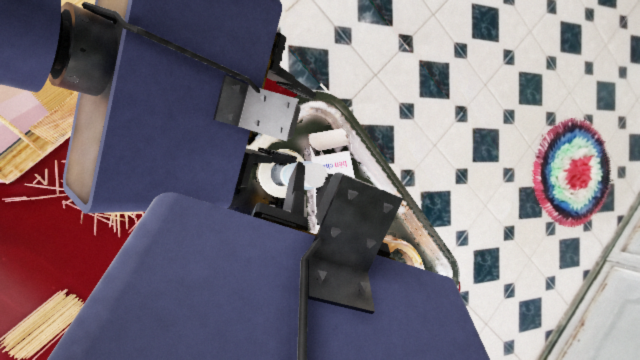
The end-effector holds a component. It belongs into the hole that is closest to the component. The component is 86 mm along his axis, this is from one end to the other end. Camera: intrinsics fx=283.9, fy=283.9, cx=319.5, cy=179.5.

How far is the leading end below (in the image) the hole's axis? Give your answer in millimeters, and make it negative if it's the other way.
2
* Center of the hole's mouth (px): (284, 173)
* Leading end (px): (290, 175)
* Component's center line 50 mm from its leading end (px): (303, 175)
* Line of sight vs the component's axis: 11°
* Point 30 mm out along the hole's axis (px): (289, 173)
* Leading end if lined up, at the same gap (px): (286, 173)
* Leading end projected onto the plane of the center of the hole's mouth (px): (288, 175)
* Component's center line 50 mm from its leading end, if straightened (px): (303, 175)
